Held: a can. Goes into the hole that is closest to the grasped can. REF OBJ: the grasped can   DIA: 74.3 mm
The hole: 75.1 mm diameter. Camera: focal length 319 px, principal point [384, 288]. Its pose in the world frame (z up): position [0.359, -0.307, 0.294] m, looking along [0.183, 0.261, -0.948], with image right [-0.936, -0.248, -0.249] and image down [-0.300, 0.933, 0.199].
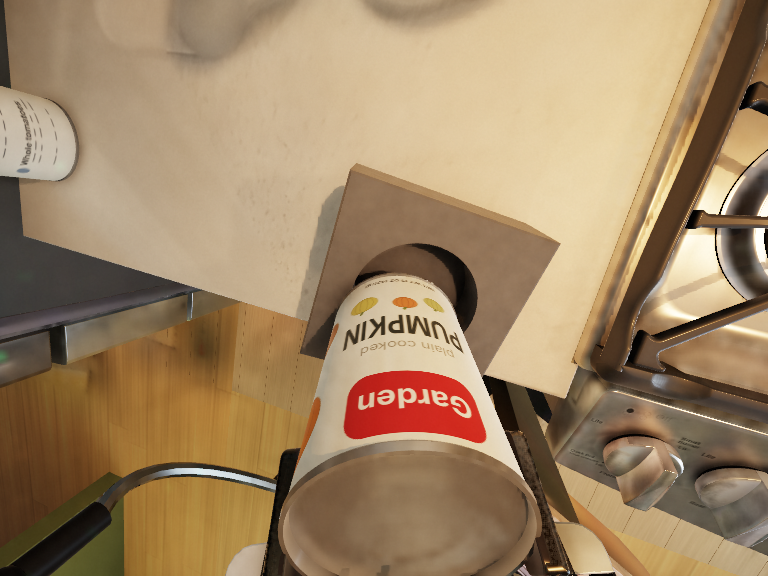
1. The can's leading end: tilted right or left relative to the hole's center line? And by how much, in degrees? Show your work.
Leading end at [395, 329]
50 mm back along its center line: [399, 386]
If it were straight, that would be at [399, 387]
The difference has a component of 0.3 px left
At about 2.16 px/mm, that's 0.3 / 2.16 = 0.1 mm
Its tail end leans asin(0.1 / 50) = 0° that way
Answer: 0°

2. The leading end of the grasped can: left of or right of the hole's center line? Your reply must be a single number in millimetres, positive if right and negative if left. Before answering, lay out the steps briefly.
Leading end at [395, 329], hole at [413, 304]
Gap along the axis ≈ 2.9 mm
Pushed straight in, it lands at [395, 326]
Its miss has a component of 21.6 px left
Scale that way ≈ 1.66 px/mm
Offset = 21.6 / 1.66 = 13.0 mm
Answer: -13.0

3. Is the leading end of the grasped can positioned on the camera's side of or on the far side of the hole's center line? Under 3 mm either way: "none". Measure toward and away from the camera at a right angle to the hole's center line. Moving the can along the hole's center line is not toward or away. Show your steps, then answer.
Leading end at [395, 329], hole at [413, 304]
Gap along the axis ≈ 2.9 mm
Pushed straight in, it lands at [395, 326]
Its miss has a component of 19.8 px away from the camera
Scale that way ≈ 1.44 px/mm
Offset = 19.8 / 1.44 = 13.8 mm
Answer: far side

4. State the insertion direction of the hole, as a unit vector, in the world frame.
[0.30, -0.15, -0.94]

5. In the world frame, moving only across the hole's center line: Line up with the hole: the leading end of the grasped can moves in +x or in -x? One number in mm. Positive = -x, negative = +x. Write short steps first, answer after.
Move right ≈ 13.0 mm, along [-0.90, -0.38, -0.22]
Move away from the camera ≈ -13.8 mm, along [-0.32, 0.91, -0.25]
x: 13.0 × -0.9 + -13.8 × -0.32 = -7.3 mm
Answer: 7.3

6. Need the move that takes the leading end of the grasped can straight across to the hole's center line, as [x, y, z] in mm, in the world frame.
[-7.3, -17.5, 0.6]

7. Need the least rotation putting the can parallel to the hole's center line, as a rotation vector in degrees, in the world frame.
[0, 0, 0]

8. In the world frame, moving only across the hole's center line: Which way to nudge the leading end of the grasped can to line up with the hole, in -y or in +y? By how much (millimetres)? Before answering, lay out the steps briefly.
Move right ≈ 13.0 mm, along [-0.90, -0.38, -0.22]
Move away from the camera ≈ -13.8 mm, along [-0.32, 0.91, -0.25]
y: 13.0 × -0.38 + -13.8 × 0.91 = -17.5 mm
Answer: -y, 17.5 mm
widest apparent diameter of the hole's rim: 127 px
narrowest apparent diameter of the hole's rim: 112 px
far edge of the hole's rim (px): [419, 355]
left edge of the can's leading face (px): [335, 336]
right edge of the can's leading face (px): [456, 321]
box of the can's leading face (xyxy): [333, 272, 456, 377]
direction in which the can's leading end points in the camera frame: [0.00, -0.42, 0.91]
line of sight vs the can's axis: 32°
